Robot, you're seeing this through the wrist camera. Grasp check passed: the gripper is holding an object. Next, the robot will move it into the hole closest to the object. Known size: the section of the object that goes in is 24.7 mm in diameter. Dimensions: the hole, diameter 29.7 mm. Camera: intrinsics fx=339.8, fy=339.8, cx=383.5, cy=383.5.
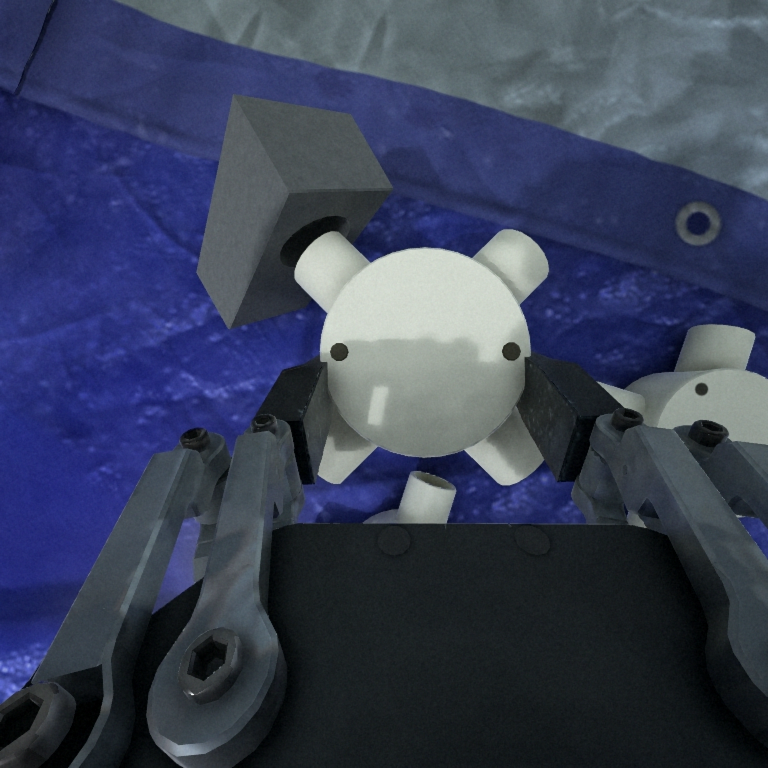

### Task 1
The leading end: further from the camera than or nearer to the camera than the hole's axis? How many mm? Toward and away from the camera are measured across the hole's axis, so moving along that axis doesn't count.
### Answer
0 mm
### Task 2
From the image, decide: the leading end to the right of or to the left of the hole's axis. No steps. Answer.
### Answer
left
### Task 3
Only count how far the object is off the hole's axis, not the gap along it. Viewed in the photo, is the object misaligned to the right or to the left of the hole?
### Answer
Left
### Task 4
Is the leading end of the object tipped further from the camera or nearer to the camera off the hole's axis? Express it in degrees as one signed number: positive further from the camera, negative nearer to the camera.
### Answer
1
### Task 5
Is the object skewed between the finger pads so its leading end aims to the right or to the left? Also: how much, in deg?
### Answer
left, 44°
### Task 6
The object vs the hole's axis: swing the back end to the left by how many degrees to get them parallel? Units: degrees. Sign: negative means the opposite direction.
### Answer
15
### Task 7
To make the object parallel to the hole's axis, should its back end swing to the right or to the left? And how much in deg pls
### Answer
left, 15°
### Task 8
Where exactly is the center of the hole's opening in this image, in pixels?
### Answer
[315, 243]
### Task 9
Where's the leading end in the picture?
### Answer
[317, 257]
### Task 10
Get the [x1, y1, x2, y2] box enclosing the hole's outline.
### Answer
[279, 215, 349, 267]
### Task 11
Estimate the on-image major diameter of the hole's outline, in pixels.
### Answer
78 px
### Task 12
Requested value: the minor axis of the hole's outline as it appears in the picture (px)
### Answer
37 px
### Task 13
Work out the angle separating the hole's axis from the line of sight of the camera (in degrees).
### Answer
65°
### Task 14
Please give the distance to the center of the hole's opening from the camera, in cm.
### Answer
14.3 cm
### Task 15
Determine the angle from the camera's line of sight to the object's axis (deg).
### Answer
67°
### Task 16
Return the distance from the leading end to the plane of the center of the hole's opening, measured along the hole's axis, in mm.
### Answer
5 mm
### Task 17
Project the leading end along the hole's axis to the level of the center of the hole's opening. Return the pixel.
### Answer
[311, 246]
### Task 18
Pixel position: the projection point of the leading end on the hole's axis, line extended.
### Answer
[322, 254]
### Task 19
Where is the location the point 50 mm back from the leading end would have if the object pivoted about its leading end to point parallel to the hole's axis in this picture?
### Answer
[382, 371]
